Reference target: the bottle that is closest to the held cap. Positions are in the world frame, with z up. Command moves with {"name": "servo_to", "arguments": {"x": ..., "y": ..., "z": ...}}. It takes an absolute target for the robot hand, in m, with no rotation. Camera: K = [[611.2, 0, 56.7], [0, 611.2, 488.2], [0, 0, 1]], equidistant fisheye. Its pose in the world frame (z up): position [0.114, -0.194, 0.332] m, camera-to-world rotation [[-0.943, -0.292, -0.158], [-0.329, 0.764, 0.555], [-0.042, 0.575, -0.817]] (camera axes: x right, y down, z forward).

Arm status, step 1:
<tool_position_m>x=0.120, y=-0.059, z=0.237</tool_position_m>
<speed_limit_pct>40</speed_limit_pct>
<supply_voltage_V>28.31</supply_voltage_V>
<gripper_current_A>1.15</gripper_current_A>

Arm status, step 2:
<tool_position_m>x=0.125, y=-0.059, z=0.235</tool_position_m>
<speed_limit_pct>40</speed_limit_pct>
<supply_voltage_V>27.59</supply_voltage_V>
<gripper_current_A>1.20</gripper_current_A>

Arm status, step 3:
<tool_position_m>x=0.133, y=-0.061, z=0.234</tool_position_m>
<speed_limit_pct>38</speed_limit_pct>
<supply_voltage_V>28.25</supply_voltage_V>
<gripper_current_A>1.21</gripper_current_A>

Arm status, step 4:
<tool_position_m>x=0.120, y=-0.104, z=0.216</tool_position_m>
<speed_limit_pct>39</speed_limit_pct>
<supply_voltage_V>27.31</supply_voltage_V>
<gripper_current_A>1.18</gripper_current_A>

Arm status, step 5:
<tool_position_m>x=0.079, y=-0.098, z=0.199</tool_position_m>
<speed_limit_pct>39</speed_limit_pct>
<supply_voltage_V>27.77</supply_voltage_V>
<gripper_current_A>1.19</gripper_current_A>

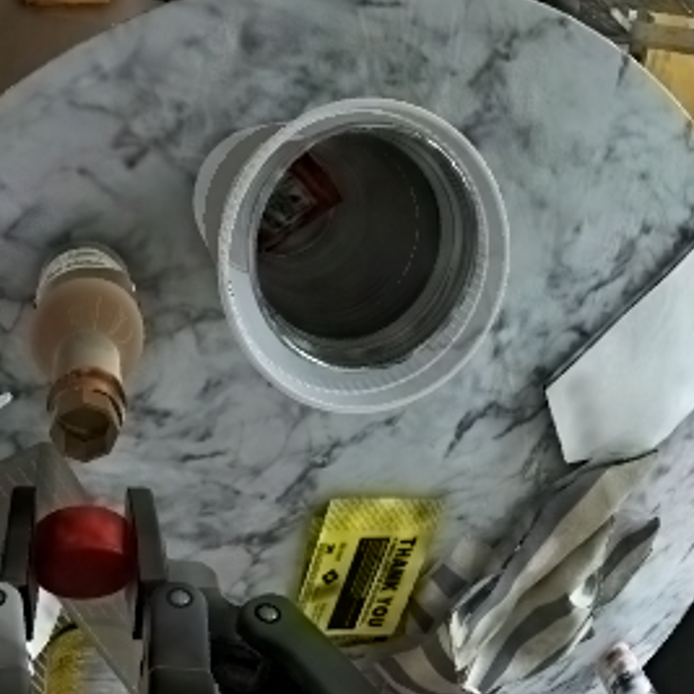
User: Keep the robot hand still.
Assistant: {"name": "servo_to", "arguments": {"x": 0.079, "y": -0.098, "z": 0.199}}

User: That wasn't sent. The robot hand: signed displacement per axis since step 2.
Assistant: x=-0.046, y=-0.039, z=-0.036

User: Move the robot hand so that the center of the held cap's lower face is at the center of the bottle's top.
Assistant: {"name": "servo_to", "arguments": {"x": 0.082, "y": -0.107, "z": 0.163}}
